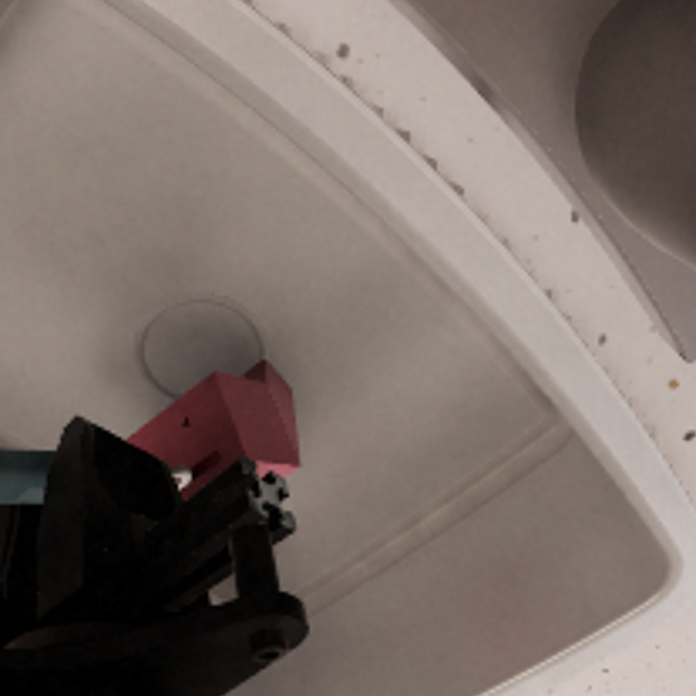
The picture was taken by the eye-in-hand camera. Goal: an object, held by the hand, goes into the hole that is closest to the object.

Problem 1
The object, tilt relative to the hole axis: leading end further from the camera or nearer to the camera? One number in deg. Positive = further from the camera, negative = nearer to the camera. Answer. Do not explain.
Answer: 2
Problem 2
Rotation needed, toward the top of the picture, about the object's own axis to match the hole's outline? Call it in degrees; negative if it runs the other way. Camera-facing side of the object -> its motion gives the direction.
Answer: -5
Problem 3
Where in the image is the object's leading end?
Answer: [184, 482]
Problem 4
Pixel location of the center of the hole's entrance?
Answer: [202, 466]
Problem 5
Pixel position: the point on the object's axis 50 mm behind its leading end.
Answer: [27, 476]
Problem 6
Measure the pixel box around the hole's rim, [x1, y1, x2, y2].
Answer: [184, 451, 220, 482]
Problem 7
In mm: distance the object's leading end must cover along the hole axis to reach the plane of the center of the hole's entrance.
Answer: 6 mm
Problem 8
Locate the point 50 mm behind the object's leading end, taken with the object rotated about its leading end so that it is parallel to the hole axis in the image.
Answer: [24, 470]
